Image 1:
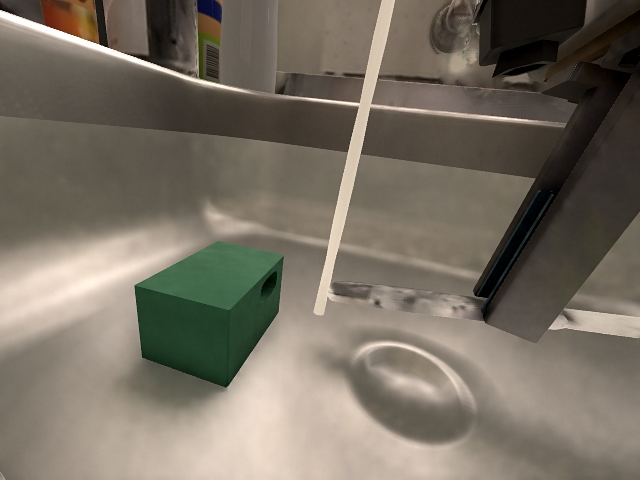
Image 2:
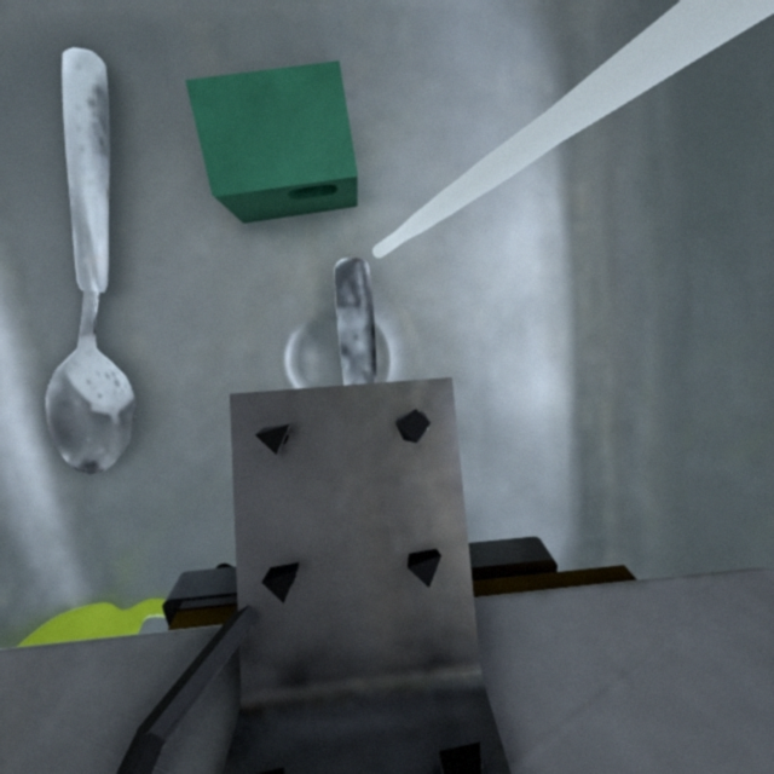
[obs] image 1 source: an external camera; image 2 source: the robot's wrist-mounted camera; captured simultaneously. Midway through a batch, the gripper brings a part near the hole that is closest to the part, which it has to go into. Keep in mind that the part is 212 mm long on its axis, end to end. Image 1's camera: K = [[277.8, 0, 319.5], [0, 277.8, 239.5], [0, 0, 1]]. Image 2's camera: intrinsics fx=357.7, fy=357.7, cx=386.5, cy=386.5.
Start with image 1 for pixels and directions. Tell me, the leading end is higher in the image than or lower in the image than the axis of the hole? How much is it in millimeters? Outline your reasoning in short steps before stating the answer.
Leading end at (329, 289), hole at (269, 286)
Gap along the axis ≈ 29.5 mm
Pushed straight in, it lands at (277, 277)
Its miss has a component of 10.7 px toward the top of the picture
Scale that way ≈ 1.93 px/mm
Offset = 10.7 / 1.93 = 5.5 mm
Answer: Higher, 5.5 mm
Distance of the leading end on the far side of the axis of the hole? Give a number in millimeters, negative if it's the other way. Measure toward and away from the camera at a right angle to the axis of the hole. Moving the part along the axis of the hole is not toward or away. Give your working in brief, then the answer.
Image 1: leading end at (329, 289), hole at (269, 286)
Image 2: leading end at (351, 259), hole at (313, 192)
Let g be the gap along the axis, d the offset away from image 1's camera, and s the offset downward in image 1
s ≈ -5.5 mm
In image 1 it looks 31.0 mm out along the axis: 0.95 g + 0.31 d + 0.01 s = 31.0
In image 2 it looks 11.2 mm across the axis (right is positive): 0.89 d - 0.46 s = 11.2
Solving: g = 29.5 mm, d = 9.7 mm
Answer: 9.7
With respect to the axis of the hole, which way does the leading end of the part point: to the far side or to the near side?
Far side
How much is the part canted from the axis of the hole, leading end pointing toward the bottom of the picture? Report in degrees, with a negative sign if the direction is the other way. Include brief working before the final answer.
Leading end at (329, 289)
50 mm back along its center line: (431, 302)
If it were straight, that would be at (427, 312)
The difference has a component of 9.6 px toward the top of the picture
At about 2.1 px/mm, that's 9.6 / 2.1 = 4.6 mm
Its back end leans asin(4.6 / 50) = 5° that way, so its leading end points toward the bottom of the picture
Answer: 5
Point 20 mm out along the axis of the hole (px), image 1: (306, 295)
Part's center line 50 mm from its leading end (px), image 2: (359, 371)
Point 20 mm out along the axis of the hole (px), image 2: (322, 241)
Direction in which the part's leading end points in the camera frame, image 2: [-0.07, -1.00, -0.01]
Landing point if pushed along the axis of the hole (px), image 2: (339, 188)
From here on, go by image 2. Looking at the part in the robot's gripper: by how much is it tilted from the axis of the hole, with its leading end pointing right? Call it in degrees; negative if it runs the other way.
6
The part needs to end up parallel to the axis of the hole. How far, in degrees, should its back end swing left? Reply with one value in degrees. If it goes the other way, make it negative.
-6
